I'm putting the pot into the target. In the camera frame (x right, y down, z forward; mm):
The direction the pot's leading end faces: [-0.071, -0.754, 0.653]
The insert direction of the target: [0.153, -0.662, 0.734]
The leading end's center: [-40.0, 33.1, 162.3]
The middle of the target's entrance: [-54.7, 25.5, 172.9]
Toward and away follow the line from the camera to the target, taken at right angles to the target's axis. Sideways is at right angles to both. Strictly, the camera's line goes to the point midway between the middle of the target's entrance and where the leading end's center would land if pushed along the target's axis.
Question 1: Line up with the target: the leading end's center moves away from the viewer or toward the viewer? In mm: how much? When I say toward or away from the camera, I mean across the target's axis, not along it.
8.3 mm away
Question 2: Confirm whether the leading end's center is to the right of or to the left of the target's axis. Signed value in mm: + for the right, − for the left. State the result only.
14.3
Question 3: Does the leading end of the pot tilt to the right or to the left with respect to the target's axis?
left
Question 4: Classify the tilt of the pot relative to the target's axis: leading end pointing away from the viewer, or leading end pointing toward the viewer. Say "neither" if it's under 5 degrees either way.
neither
